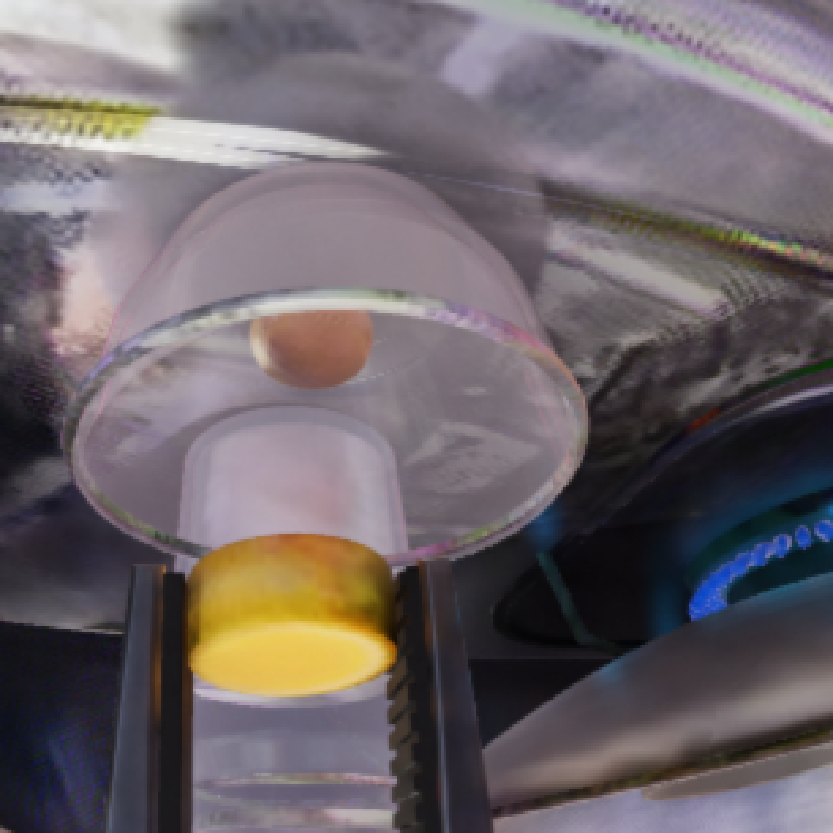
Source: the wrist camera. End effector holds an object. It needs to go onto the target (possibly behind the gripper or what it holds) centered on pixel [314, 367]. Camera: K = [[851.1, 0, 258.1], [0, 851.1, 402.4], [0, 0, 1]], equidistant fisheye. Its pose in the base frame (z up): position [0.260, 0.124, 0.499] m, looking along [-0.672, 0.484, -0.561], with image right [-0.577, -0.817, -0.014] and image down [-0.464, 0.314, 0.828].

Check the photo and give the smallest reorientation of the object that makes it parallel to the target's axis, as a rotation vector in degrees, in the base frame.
[-3, -4, 0]
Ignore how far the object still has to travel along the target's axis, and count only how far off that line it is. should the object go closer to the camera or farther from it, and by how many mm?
farther from the camera, 7 mm
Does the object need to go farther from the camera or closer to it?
Farther from the camera, by 7 mm.
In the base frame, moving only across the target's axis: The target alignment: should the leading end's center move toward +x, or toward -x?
-x
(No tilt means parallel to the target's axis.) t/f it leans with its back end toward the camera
true
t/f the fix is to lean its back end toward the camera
false
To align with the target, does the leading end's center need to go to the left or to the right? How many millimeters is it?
Right, 5 mm
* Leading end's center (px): (289, 580)
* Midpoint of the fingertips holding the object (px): (290, 596)
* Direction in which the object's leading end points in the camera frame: [0.01, -0.77, 0.63]
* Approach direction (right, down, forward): [0.01, -0.83, 0.56]
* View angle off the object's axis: 63°
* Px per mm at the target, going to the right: 5.2
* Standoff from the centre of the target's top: 46 mm
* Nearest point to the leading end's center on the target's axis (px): (319, 596)
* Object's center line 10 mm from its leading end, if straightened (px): (289, 641)
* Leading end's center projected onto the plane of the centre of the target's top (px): (288, 344)
